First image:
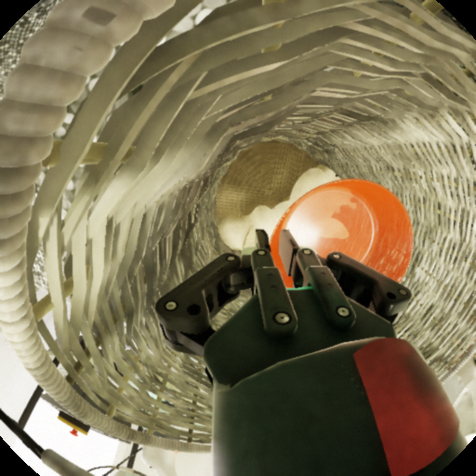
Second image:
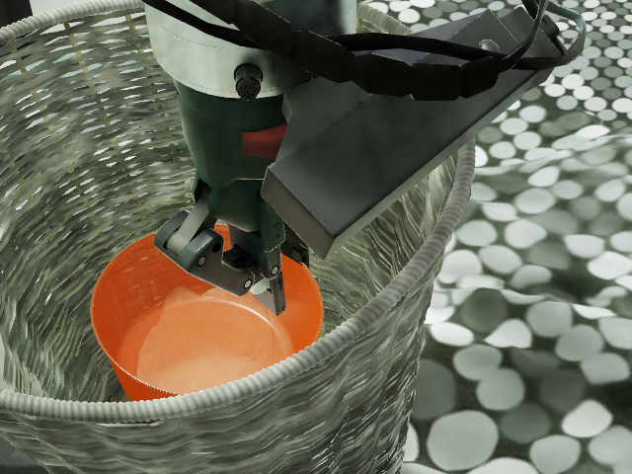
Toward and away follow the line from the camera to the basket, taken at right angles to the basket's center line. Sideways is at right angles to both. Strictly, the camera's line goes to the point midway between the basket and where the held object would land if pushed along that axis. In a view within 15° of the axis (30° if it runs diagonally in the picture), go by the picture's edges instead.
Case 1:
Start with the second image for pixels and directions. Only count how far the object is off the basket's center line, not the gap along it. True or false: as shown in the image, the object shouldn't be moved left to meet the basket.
True

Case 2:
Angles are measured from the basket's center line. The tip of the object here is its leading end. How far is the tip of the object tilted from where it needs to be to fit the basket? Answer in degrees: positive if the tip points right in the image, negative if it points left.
-6°

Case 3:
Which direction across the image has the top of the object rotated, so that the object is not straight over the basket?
Right

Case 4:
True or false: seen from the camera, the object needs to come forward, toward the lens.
False

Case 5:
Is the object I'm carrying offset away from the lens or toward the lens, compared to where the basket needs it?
It's offset toward the lens.
